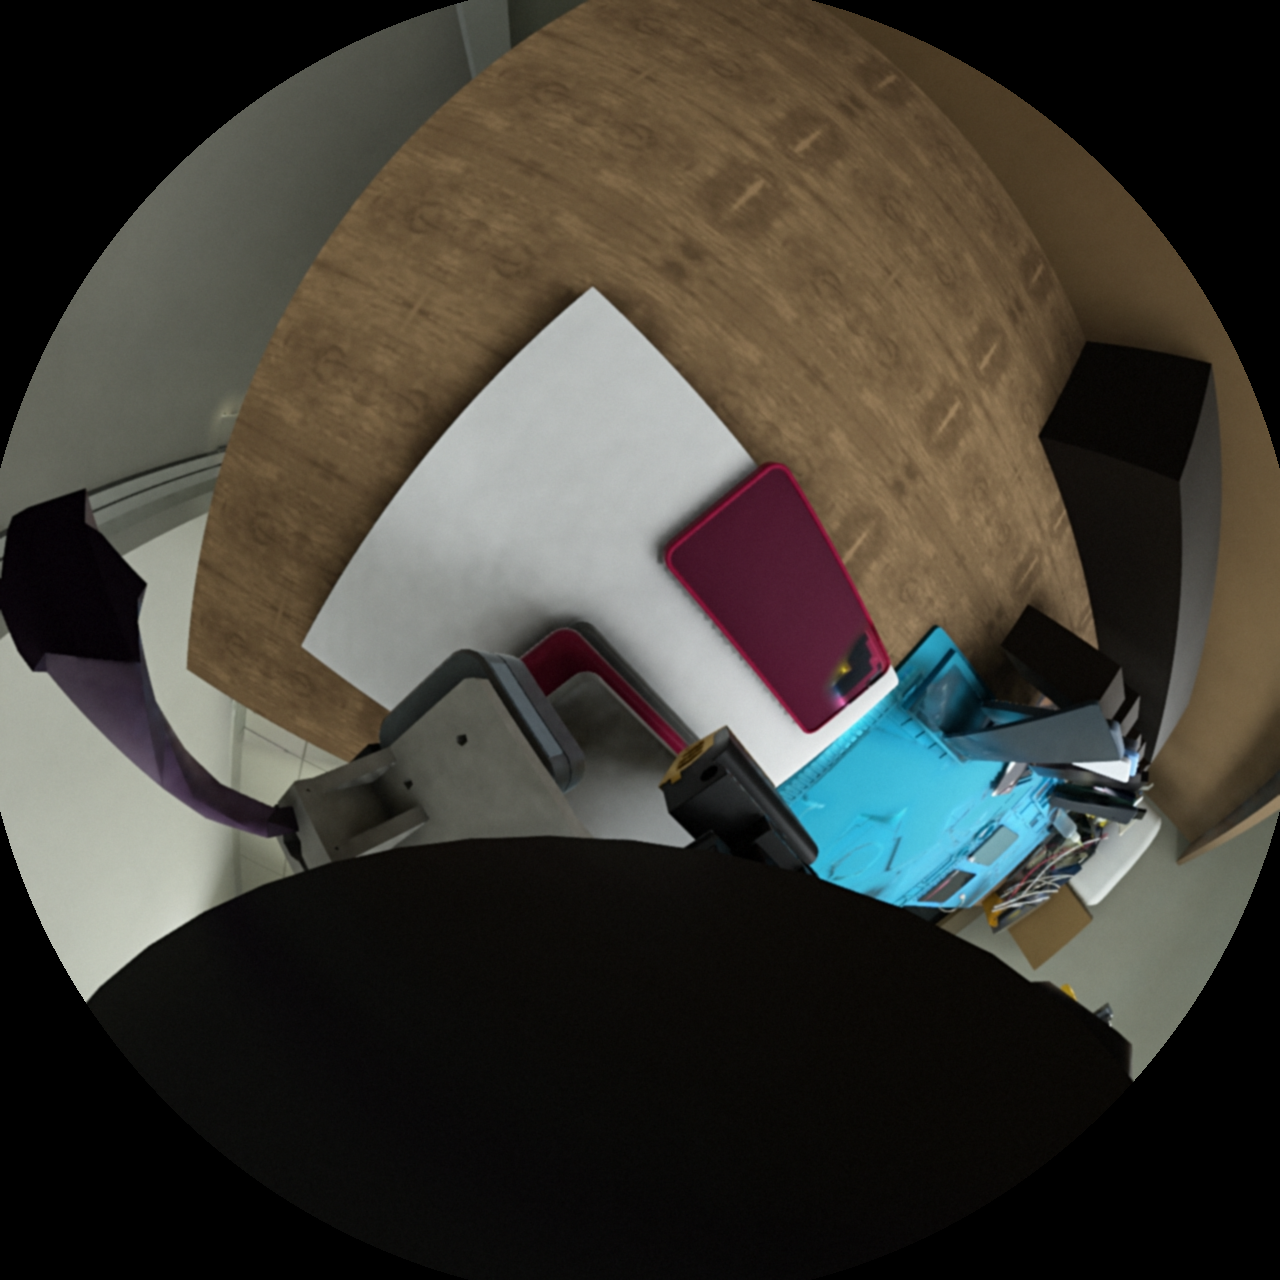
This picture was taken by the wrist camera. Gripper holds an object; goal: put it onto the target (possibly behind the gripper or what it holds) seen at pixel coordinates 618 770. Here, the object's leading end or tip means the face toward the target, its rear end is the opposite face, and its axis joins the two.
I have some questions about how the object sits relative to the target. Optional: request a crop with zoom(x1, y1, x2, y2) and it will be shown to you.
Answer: zoom(280, 410, 820, 950)
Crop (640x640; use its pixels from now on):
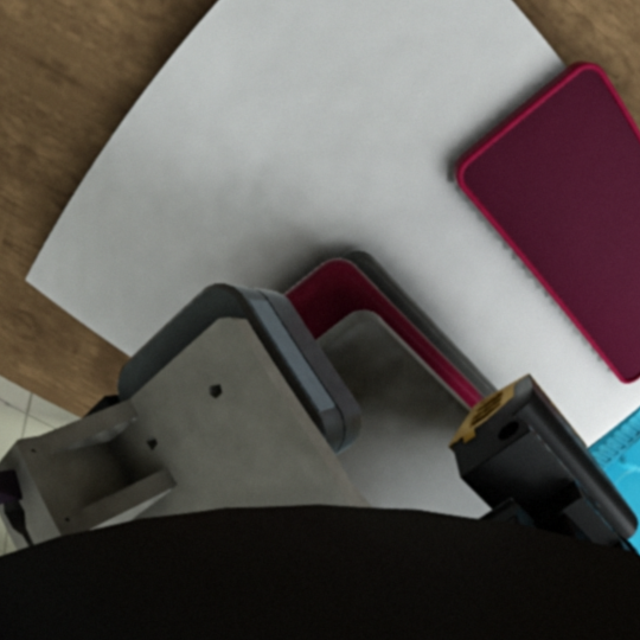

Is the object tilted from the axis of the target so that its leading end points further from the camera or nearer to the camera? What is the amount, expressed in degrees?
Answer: 0°

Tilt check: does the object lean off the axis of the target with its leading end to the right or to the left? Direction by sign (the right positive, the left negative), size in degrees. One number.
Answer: -5

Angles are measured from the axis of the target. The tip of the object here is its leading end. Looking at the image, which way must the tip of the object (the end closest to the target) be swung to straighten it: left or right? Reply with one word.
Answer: right

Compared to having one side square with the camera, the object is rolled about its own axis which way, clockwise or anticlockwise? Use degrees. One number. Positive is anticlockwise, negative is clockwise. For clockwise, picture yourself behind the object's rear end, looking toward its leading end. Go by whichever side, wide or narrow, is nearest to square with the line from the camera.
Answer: 24

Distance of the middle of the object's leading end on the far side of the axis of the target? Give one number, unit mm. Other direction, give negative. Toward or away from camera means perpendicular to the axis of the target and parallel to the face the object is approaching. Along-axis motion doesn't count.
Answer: -4.5

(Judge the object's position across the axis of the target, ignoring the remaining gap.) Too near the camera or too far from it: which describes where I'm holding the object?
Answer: Too near the camera.

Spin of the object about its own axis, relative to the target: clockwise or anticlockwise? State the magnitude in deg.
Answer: 1° clockwise

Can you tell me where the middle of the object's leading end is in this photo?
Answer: (409, 465)

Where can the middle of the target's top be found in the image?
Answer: (401, 427)

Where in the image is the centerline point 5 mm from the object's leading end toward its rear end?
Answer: (413, 474)

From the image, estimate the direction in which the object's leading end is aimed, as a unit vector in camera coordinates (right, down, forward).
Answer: [-0.26, -0.45, 0.85]

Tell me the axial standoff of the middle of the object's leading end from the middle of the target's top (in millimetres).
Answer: 26.0

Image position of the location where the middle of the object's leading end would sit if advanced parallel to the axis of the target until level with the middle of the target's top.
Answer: (400, 419)

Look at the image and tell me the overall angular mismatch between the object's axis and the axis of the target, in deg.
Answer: 5
